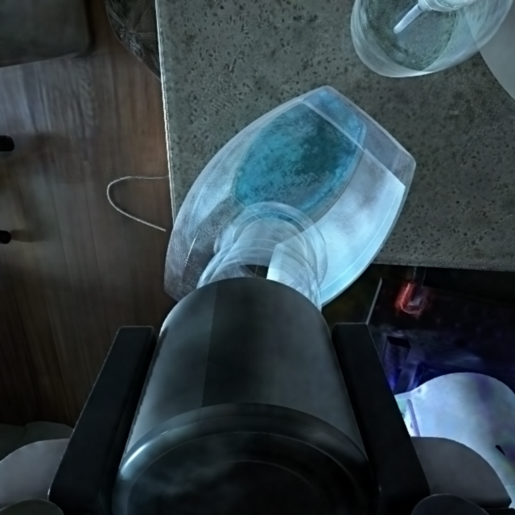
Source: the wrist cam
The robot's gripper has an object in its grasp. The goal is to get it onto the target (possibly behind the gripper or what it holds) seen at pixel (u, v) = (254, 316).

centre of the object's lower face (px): x=245, y=352
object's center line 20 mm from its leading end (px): x=245, y=412
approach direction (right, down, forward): [0.13, -0.38, 0.92]
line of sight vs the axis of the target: 32 deg
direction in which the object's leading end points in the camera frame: [-0.02, -0.38, 0.92]
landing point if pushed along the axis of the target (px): x=253, y=324
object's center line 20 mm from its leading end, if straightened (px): x=229, y=411

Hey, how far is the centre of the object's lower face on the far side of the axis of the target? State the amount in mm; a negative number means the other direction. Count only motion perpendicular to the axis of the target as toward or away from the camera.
+3

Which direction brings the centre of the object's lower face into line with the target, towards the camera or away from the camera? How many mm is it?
3 mm towards

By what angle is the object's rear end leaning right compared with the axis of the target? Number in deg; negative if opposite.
+9
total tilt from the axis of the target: 9 deg
